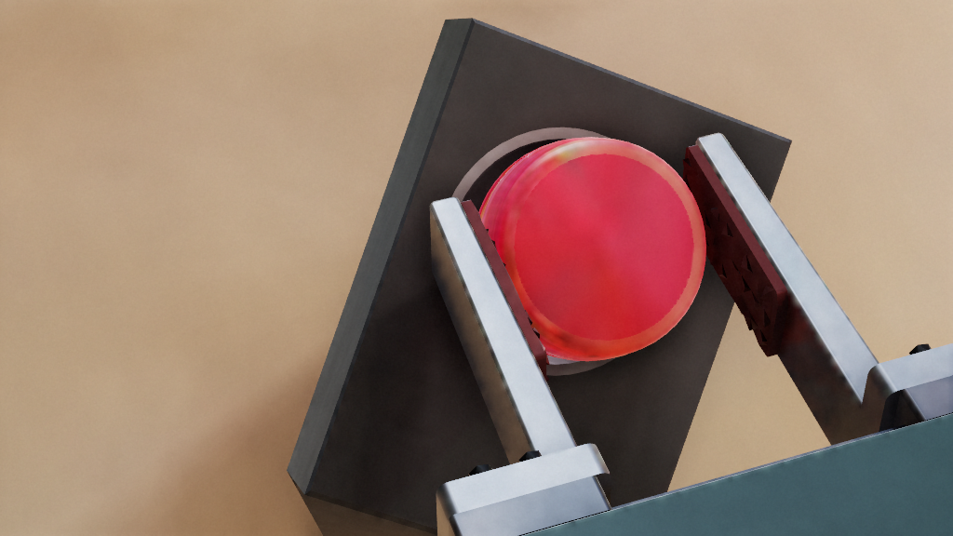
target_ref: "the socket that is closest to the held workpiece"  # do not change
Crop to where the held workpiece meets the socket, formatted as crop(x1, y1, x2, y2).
crop(350, 40, 820, 510)
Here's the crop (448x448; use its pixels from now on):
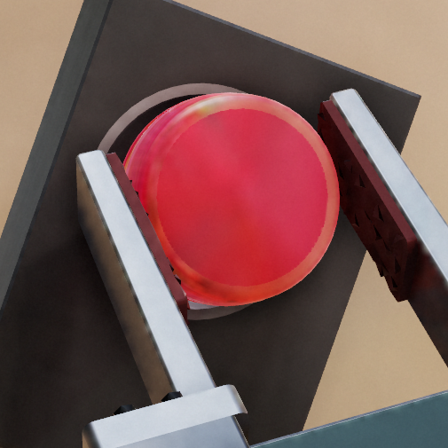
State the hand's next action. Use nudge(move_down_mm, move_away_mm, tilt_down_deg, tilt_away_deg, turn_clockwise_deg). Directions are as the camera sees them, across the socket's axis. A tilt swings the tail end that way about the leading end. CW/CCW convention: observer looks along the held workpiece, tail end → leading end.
nudge(1.6, -2.4, 7, 4, 0)
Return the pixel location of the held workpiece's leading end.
x=218, y=200
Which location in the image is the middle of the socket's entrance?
x=199, y=202
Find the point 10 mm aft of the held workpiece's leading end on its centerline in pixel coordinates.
x=232, y=198
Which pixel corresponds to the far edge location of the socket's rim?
x=295, y=235
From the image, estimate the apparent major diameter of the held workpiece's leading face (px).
210
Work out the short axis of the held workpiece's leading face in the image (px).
201
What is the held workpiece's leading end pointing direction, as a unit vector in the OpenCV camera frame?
[-0.21, 0.02, 0.98]
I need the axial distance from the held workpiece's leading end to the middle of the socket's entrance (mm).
4
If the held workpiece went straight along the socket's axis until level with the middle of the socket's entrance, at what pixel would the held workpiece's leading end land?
x=213, y=198
